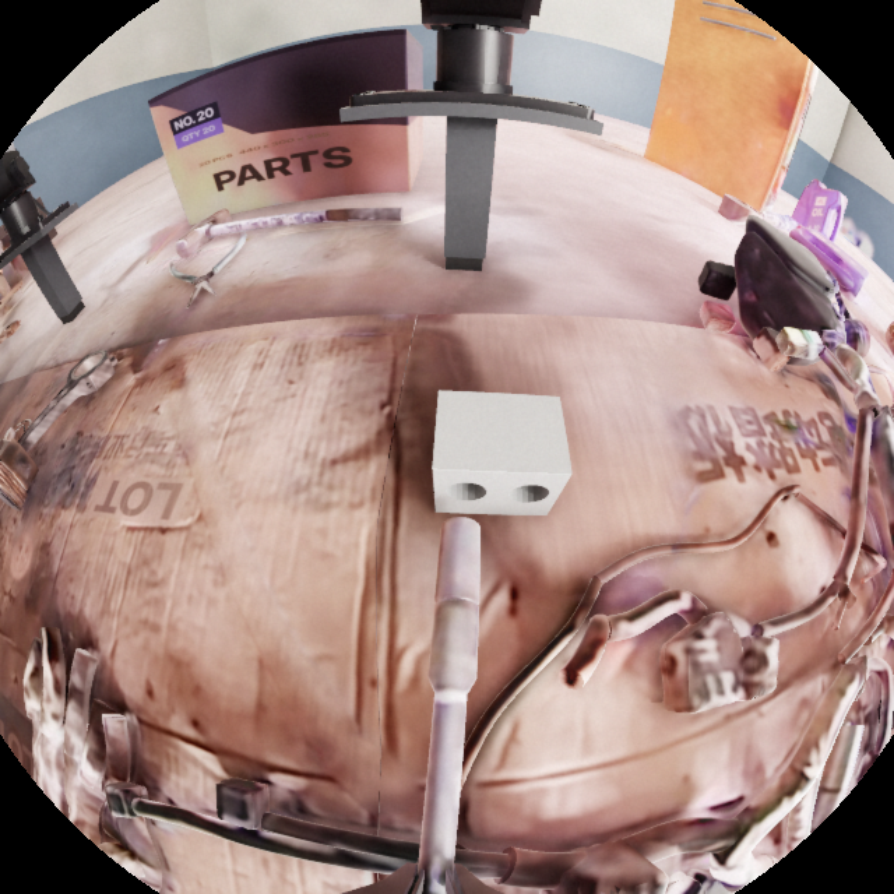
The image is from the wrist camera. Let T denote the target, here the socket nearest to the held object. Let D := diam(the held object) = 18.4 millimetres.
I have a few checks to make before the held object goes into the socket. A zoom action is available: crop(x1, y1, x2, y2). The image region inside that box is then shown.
crop(330, 410, 580, 660)
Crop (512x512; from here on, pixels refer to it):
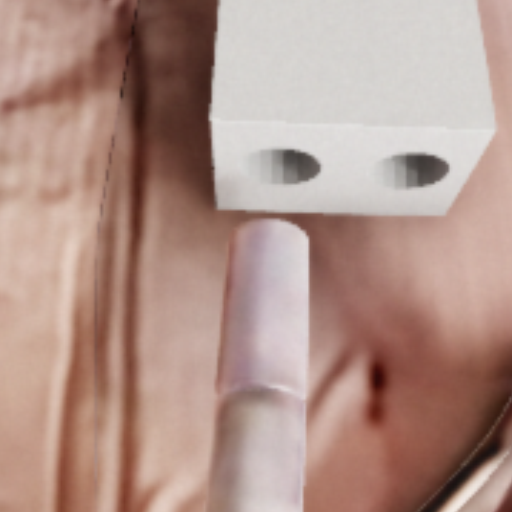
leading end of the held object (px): (268, 239)
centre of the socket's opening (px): (279, 167)
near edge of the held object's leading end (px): (269, 217)
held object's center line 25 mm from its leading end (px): (263, 339)
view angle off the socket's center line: 64.0 degrees
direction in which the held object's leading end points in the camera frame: [0.06, -0.71, 0.70]
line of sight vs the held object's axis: 58.2 degrees
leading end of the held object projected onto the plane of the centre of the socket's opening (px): (270, 175)

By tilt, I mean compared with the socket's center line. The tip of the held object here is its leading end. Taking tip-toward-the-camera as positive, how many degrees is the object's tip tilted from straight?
-11.3 degrees

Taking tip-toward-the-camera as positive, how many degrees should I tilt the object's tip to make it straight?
11.3 degrees

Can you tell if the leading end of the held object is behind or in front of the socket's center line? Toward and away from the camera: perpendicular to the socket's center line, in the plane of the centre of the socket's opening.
behind

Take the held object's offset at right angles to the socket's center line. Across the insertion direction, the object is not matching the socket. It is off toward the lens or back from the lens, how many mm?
Back from the lens, 4.5 mm.
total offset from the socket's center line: 4.9 mm
